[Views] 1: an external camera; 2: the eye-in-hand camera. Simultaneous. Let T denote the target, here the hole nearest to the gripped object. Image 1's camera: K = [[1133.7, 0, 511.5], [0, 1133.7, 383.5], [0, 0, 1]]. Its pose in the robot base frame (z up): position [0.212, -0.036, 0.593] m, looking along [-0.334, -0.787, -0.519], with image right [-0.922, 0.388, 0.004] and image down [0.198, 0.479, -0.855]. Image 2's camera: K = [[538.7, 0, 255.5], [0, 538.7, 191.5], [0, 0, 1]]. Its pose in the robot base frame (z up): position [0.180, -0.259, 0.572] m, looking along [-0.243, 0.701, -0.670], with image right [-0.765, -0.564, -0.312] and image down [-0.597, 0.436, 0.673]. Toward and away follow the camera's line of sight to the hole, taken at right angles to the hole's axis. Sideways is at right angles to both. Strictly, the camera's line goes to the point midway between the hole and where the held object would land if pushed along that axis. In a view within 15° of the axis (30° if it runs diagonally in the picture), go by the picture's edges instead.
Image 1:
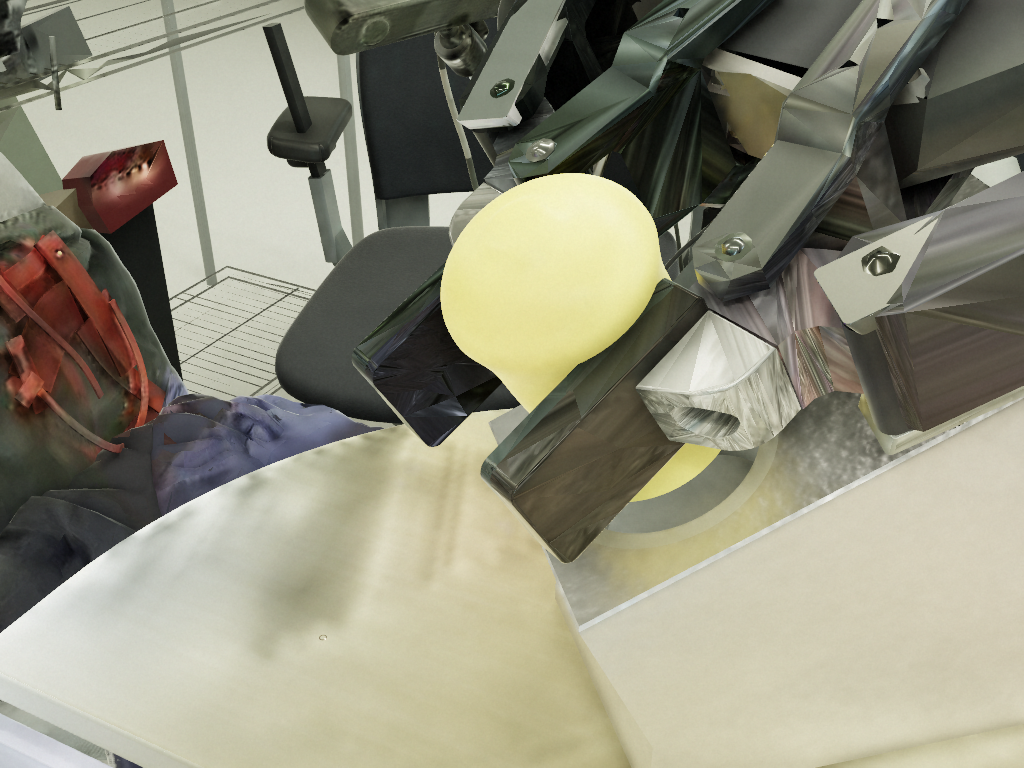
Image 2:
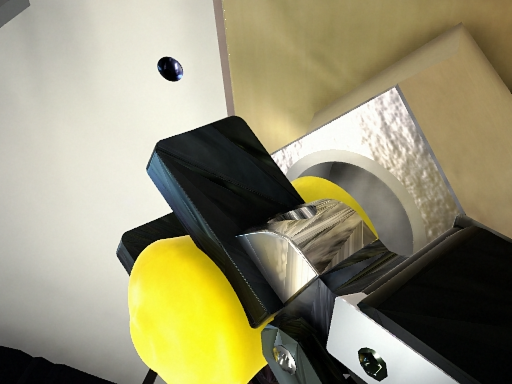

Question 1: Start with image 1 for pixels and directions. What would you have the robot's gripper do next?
Tilt the gripped object's back end 5° to the right and 11° further from the camera, pivoting on its leading end. Then slide it straight in.
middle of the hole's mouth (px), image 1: (658, 451)
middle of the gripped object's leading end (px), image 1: (640, 412)
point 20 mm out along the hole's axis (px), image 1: (620, 370)
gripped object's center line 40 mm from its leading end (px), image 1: (544, 267)
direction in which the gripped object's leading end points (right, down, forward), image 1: [0.42, 0.53, 0.74]
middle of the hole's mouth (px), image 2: (345, 229)
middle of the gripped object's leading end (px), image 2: (326, 245)
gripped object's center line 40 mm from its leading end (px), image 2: (184, 322)
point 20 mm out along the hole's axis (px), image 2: (300, 265)
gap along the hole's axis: 9 mm
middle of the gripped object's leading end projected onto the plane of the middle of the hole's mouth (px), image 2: (346, 228)
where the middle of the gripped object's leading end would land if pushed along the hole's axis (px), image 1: (658, 449)

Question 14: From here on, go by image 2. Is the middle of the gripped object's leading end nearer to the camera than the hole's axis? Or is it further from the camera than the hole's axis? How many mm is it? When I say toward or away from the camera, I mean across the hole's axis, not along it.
0 mm

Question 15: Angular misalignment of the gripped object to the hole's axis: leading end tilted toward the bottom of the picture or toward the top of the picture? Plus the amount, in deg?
down, 8°

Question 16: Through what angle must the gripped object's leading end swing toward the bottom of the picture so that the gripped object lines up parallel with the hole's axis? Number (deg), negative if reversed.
-8
